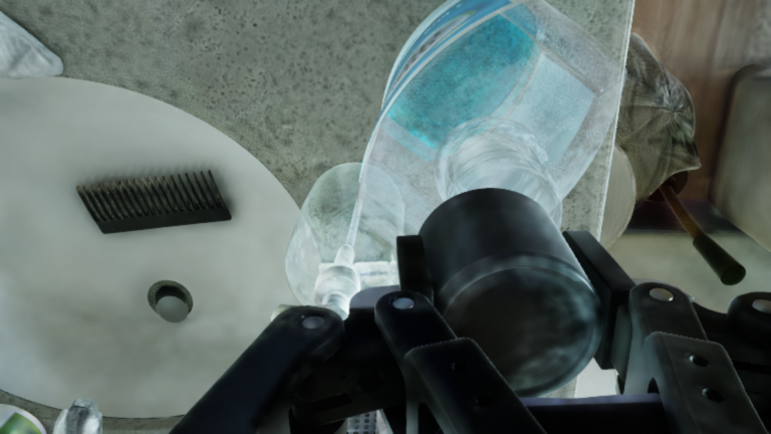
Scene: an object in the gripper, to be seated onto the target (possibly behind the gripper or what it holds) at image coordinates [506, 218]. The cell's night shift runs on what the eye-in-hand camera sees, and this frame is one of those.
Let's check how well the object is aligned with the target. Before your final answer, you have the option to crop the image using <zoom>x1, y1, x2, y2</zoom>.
<zoom>250, 50, 540, 340</zoom>
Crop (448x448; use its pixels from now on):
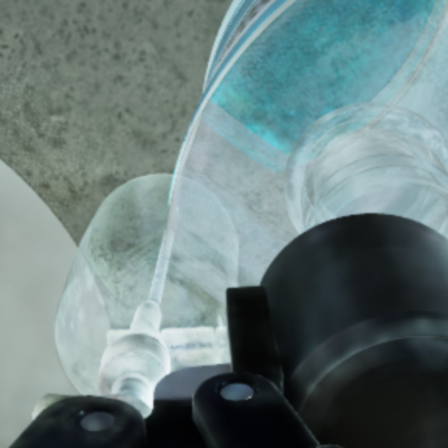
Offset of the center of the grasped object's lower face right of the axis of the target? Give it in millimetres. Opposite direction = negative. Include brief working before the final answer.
Leading end at [365, 314], target at [395, 260]
Gap along the axis ≈ 14.1 mm
Pushed straight on, it lands at [358, 282]
Its miss has a component of 42.1 px left
Scale that way ≈ 4.99 px/mm
Offset = 42.1 / 4.99 = 8.4 mm
=> -8.4
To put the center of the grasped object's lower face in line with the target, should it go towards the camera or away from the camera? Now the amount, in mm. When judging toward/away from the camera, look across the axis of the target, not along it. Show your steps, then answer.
Leading end at [365, 314], target at [395, 260]
Gap along the axis ≈ 14.1 mm
Pushed straight on, it lands at [358, 282]
Its miss has a component of 11.3 px away from the camera
Scale that way ≈ 4.44 px/mm
Offset = 11.3 / 4.44 = 2.5 mm
=> 2.5 mm towards
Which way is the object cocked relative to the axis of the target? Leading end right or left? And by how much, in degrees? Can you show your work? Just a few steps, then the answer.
Leading end at [365, 314]
30 mm back along its center line: [397, 397]
If it were straight, that would be at [385, 401]
The difference has a component of 12.7 px right
At about 6.29 px/mm, that's 12.7 / 6.29 = 2.0 mm
Its back end leans asin(2.0 / 30) = 4° that way, so its leading end points left
=> 4° left
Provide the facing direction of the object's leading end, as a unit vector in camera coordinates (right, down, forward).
[-0.01, -0.38, 0.92]
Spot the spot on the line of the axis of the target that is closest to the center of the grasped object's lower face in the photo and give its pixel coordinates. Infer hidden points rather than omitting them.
[406, 291]
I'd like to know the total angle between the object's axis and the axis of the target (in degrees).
4
